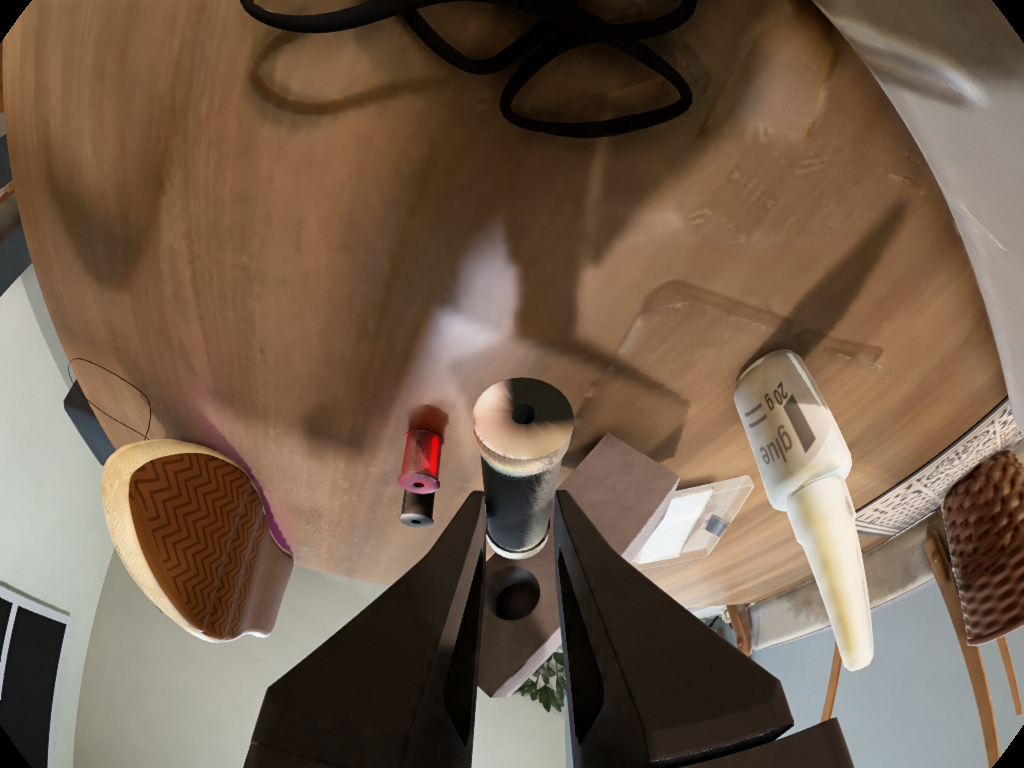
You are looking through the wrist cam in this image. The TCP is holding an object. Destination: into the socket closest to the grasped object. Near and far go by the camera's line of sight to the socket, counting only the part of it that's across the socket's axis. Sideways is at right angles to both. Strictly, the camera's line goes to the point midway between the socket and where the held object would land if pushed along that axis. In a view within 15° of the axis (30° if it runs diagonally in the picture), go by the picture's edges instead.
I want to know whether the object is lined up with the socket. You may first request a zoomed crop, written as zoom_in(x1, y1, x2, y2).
zoom_in(370, 360, 640, 630)
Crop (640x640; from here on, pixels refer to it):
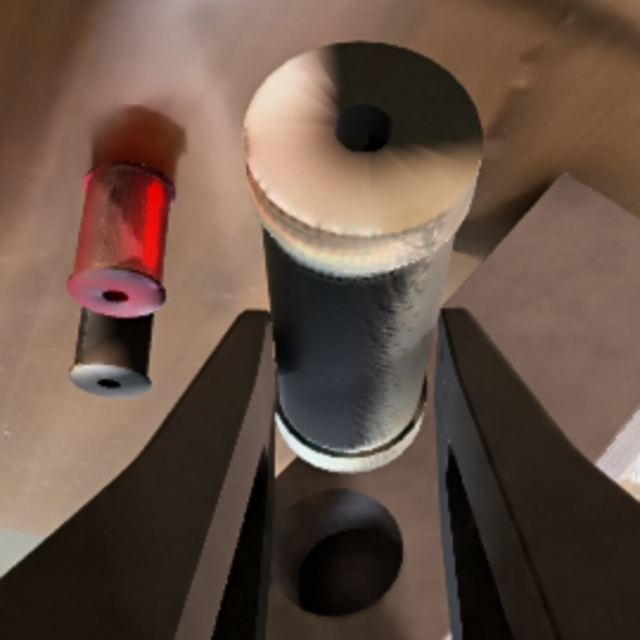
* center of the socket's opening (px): [335, 551]
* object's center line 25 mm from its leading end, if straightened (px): [319, 325]
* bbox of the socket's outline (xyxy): [268, 489, 403, 616]
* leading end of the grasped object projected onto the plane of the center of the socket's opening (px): [373, 469]
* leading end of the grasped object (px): [349, 404]
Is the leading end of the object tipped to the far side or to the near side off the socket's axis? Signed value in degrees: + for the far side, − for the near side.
+4
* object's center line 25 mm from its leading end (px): [353, 324]
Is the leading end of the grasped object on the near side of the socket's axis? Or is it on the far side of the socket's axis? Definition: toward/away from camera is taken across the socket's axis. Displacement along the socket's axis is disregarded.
far side
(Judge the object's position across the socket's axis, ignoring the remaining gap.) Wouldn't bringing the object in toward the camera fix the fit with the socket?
Yes
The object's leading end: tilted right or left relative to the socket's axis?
left
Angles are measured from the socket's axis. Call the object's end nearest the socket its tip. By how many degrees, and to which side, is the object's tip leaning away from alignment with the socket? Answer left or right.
8 degrees, left
